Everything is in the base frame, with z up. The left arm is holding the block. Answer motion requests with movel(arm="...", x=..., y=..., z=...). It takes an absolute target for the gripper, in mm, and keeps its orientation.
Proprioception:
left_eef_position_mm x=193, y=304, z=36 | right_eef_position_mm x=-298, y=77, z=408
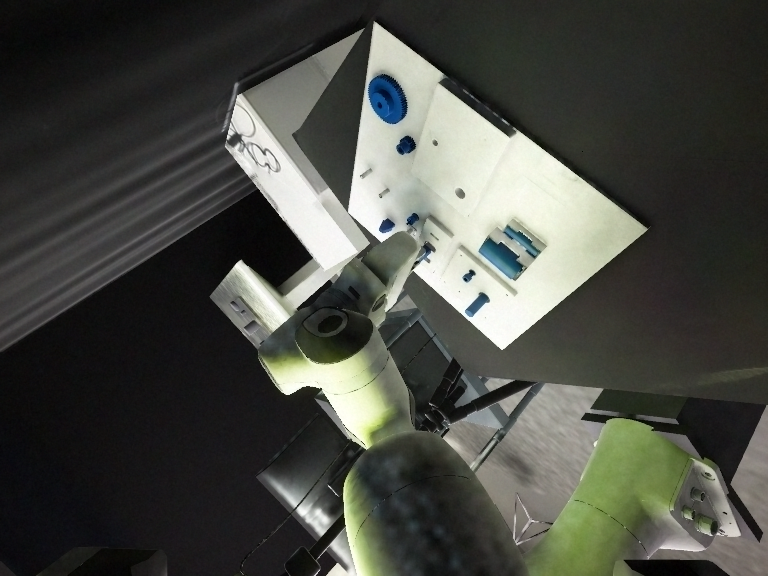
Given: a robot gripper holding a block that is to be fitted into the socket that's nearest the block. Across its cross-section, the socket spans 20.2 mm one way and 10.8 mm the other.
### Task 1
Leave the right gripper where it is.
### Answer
movel(arm="right", x=-298, y=77, z=408)
